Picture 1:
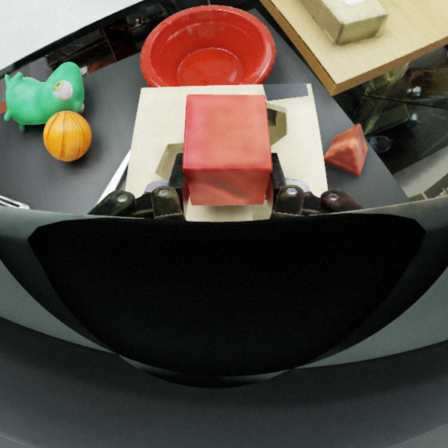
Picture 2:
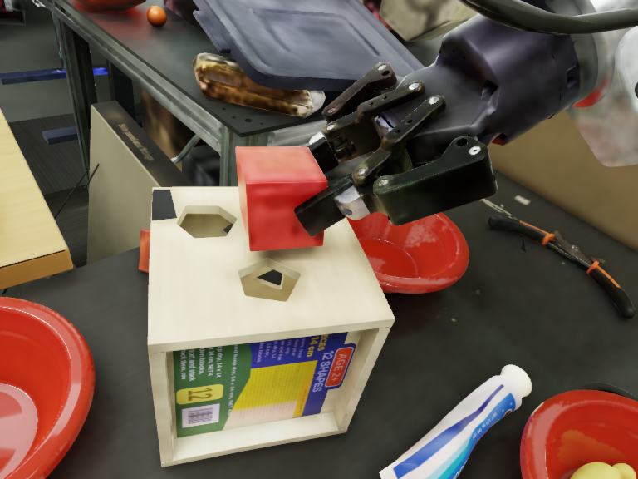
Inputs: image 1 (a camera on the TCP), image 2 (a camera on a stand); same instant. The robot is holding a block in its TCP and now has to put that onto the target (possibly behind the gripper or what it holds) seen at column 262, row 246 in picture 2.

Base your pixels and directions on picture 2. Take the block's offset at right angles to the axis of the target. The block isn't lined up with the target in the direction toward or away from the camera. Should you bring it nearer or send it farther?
Nearer
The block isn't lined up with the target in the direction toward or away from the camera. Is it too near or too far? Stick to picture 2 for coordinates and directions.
Too far
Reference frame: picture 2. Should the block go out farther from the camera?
No
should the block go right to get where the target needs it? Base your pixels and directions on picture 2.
no
